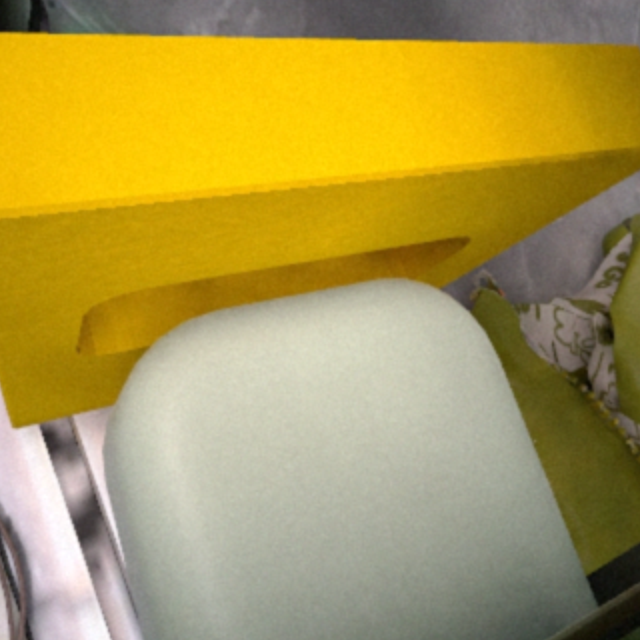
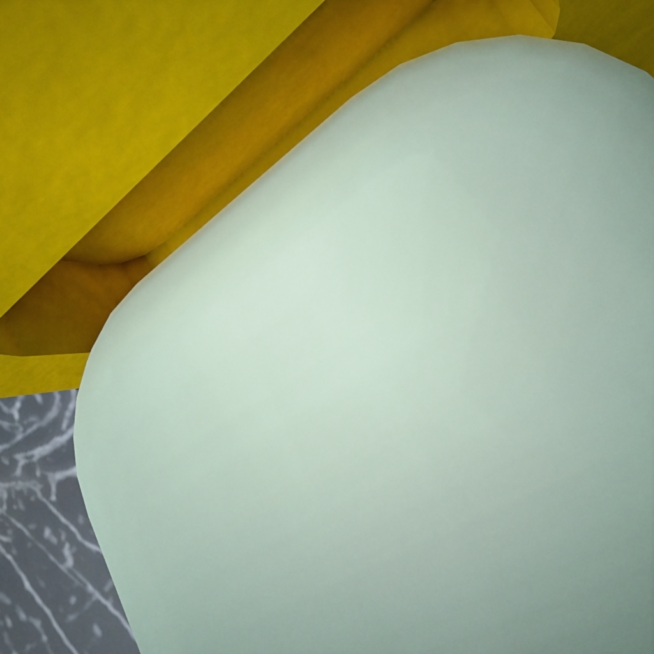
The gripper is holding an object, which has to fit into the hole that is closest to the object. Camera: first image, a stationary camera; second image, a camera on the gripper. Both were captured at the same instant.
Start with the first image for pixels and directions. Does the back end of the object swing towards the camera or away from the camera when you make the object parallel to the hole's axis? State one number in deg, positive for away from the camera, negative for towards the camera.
1
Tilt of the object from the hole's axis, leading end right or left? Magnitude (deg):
1° left
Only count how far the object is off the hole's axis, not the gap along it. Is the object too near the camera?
No
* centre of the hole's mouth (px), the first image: (281, 296)
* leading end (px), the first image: (277, 312)
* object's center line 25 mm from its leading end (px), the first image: (312, 421)
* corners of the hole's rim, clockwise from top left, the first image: (86, 298), (489, 231), (391, 295), (73, 361)
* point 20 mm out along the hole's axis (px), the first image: (309, 385)
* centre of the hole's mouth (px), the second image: (270, 196)
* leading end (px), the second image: (295, 215)
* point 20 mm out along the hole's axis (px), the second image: (339, 321)
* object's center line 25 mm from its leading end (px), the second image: (380, 367)
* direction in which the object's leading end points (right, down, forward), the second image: [-0.46, -0.85, 0.25]
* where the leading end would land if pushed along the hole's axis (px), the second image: (288, 202)
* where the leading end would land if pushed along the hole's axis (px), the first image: (274, 303)
